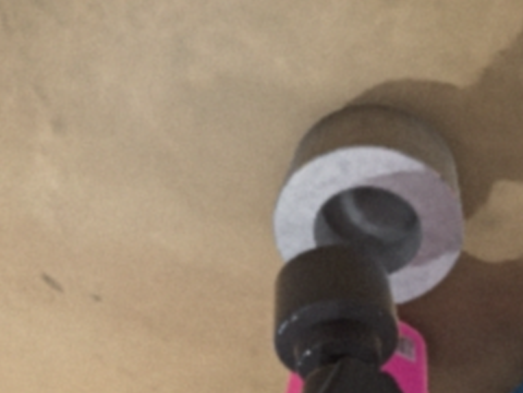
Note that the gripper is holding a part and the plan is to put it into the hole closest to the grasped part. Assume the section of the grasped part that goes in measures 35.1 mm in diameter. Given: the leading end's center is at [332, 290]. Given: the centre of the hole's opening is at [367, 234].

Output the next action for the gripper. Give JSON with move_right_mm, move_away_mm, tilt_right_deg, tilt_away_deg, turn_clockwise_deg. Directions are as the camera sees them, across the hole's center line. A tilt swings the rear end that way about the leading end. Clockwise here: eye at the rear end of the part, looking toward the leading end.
{"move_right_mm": 8.6, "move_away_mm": -5.9, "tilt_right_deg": -10, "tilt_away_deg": -3, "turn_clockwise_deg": 0}

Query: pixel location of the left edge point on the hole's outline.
[312, 226]

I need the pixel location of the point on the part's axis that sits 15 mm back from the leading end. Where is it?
[335, 326]

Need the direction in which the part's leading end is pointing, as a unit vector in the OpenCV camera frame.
[-0.11, -0.59, 0.80]

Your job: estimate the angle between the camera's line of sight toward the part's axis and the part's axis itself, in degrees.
44°

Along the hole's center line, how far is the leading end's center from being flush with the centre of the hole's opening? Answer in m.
0.0240 m

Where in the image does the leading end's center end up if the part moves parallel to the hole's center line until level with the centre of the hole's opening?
[339, 245]

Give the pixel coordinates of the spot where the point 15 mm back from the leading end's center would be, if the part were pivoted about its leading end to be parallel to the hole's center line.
[326, 324]
